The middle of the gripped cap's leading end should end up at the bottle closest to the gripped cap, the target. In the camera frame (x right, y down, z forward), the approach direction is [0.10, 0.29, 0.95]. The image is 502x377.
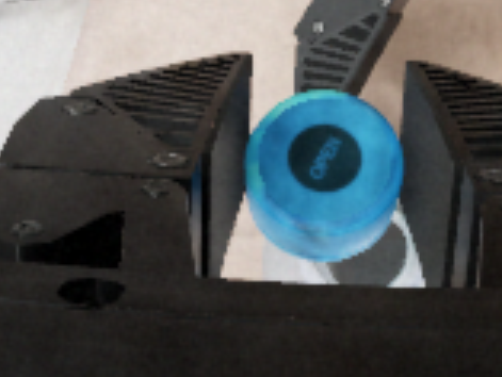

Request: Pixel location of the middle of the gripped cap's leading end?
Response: (321, 190)

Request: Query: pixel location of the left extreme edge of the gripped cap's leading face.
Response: (246, 187)

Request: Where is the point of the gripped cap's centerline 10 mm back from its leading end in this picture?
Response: (323, 172)

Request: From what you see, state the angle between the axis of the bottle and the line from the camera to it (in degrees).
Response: 5

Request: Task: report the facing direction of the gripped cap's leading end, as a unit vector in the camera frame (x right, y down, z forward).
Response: [-0.04, 0.52, 0.85]

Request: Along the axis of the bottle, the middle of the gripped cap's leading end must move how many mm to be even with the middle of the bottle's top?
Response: Can't tell exactly when looking along the axis: probably 22 to 43 mm. A look from the side would settle it.

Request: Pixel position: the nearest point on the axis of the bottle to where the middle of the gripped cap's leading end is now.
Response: (353, 239)

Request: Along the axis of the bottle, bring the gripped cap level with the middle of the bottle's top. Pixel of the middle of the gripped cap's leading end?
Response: (333, 204)

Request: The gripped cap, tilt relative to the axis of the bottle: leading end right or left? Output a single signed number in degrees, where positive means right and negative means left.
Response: -8

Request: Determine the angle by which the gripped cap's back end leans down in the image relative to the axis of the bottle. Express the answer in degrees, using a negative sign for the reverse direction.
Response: -14

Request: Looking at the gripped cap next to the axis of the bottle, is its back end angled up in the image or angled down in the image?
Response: Up

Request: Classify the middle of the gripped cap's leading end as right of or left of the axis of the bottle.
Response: Left

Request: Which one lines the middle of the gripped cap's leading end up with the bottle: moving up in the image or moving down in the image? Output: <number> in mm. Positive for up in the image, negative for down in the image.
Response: -10.1

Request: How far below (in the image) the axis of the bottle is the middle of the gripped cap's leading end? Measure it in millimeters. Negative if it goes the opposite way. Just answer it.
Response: -10.1
